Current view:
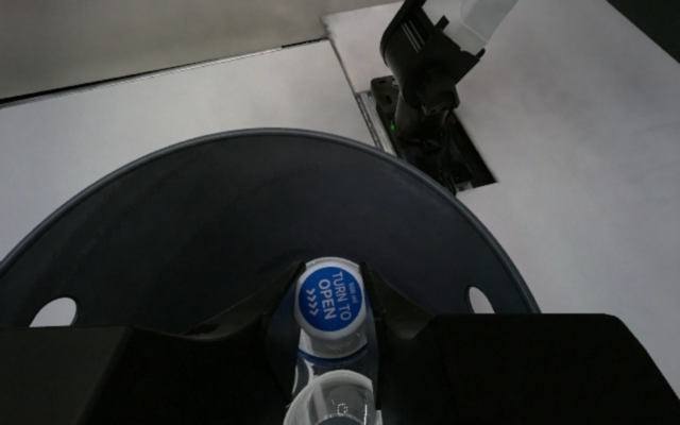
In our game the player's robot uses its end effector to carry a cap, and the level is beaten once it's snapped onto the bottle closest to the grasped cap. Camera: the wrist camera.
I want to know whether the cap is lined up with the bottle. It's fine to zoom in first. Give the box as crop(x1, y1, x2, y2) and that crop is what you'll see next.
crop(240, 240, 420, 420)
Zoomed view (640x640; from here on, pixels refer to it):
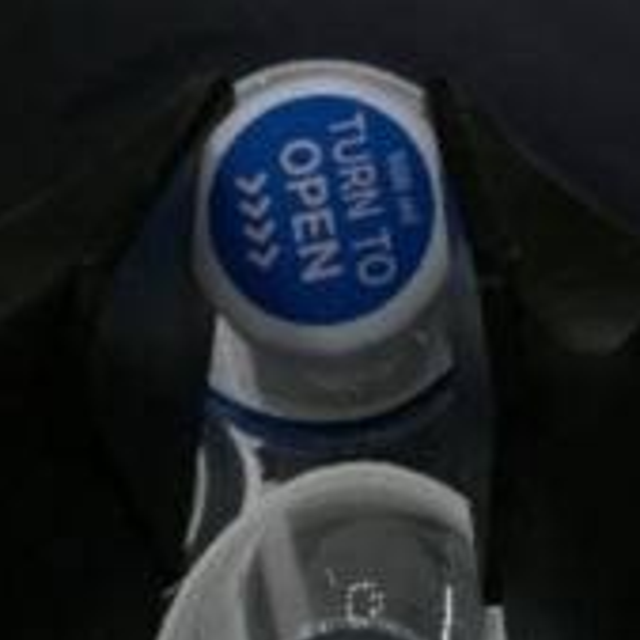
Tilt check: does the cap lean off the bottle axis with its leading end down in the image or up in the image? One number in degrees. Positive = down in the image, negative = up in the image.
1
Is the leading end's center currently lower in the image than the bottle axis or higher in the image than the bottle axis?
Lower
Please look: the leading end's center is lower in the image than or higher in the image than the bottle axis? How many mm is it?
Lower, 9.2 mm
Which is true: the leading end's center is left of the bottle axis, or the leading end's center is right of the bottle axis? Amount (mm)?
Right, 3.4 mm
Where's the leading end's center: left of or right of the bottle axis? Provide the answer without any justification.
Right
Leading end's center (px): [330, 234]
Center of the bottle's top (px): [304, 162]
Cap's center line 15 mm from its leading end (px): [322, 207]
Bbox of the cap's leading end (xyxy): [202, 108, 459, 373]
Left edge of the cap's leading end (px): [201, 234]
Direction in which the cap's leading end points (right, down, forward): [0.04, 0.46, 0.89]
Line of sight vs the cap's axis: 11°
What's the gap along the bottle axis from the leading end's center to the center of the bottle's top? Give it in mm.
Unclear when looking along the axis: probably 0 to 5 mm. A side view would help.
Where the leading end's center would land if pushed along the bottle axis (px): [330, 237]
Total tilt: 1°
